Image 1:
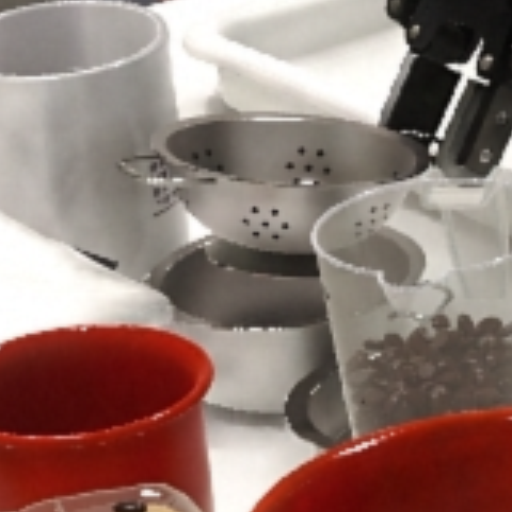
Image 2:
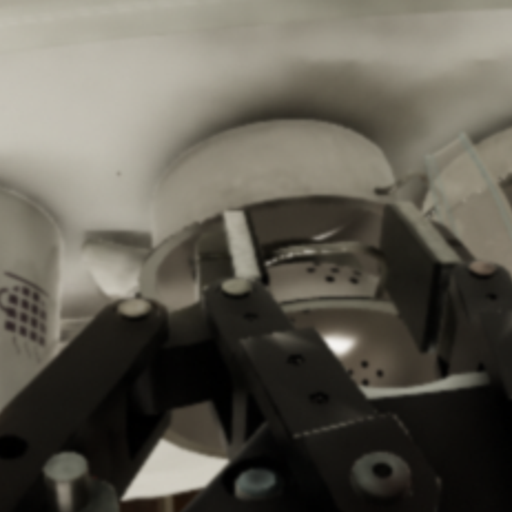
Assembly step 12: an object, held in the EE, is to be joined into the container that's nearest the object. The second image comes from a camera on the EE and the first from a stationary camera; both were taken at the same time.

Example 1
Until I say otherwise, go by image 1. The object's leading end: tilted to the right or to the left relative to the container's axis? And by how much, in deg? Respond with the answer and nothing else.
left, 9 deg

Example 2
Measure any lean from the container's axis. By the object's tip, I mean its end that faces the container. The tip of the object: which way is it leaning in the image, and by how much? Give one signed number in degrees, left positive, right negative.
9°

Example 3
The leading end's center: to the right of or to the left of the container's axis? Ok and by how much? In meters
0.000 m

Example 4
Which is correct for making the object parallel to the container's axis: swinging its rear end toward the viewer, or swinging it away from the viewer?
toward

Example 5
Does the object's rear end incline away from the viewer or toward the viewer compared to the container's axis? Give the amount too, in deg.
away, 7 deg

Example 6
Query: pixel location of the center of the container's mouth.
(285, 272)

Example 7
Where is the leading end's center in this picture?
(283, 257)

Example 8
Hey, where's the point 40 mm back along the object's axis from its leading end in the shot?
(290, 149)

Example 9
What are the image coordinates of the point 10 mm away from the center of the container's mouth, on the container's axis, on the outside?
(283, 246)

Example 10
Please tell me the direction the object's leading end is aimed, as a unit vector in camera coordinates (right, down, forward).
[-0.05, 0.95, 0.31]

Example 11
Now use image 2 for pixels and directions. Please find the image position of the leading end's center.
(284, 292)

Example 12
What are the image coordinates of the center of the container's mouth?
(284, 278)

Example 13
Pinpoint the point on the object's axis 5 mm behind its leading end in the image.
(285, 304)

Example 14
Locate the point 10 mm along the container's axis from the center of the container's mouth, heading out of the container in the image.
(288, 304)

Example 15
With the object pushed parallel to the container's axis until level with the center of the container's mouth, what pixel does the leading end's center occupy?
(282, 278)

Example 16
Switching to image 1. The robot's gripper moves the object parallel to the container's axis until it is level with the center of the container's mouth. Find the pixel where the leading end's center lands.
(284, 271)
